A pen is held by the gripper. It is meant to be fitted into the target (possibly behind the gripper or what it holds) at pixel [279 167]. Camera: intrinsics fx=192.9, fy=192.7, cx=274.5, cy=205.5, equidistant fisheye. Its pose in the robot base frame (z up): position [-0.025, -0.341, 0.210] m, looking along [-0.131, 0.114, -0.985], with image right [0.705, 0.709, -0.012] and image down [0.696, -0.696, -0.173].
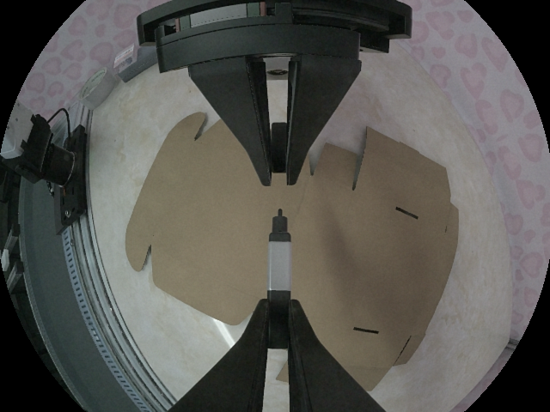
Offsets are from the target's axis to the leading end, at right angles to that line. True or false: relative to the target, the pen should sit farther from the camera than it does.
False
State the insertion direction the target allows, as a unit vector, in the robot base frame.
[-0.67, 0.69, -0.29]
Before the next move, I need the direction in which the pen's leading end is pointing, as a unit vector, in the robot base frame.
[-0.67, 0.69, -0.27]
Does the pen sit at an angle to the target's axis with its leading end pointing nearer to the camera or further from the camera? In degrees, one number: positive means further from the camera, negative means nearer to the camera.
-1
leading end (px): [280, 208]
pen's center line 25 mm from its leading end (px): [279, 247]
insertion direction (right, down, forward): [0.02, -0.89, 0.45]
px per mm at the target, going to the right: 1.5
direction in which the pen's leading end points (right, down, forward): [0.02, -0.90, 0.44]
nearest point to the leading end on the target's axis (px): [278, 203]
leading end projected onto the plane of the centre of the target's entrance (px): [280, 173]
